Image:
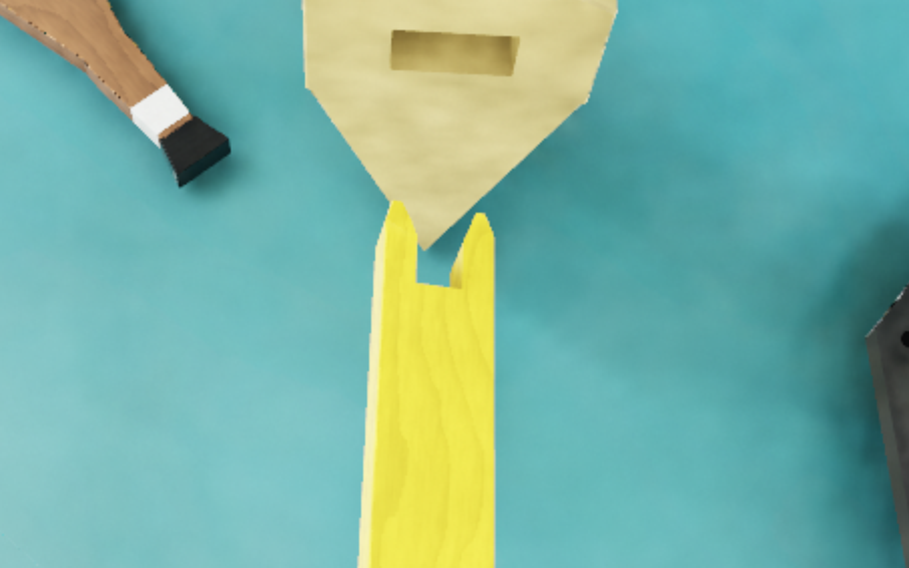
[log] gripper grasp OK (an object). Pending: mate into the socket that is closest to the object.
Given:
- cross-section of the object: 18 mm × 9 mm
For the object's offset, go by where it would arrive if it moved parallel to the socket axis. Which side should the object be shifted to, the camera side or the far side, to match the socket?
The camera side, 2.2 mm.
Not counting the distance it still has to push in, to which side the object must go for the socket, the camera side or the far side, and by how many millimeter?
To the camera side, 2.2 mm.
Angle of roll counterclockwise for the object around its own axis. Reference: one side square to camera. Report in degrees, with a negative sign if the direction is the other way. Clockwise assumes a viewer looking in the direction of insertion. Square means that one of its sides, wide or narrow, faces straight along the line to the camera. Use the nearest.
-11.7
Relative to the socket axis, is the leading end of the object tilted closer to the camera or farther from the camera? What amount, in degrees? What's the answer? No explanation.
10.7 degrees farther
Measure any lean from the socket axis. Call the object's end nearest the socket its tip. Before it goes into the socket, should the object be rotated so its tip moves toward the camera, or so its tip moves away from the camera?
It should be rotated so its tip moves toward the camera.
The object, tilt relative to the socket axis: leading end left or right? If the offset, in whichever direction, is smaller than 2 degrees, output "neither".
neither
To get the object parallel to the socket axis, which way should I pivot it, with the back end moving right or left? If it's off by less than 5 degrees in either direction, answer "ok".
ok
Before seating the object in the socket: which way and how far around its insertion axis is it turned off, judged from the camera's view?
clockwise 8.5°
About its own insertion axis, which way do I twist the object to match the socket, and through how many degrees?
Counterclockwise, through 8.5 degrees.
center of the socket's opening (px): (453, 53)
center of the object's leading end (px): (435, 217)
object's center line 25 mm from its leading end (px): (431, 346)
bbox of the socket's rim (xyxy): [389, 29, 521, 76]
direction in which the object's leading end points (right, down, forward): [0.00, -0.84, 0.55]
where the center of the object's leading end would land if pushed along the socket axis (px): (437, 60)
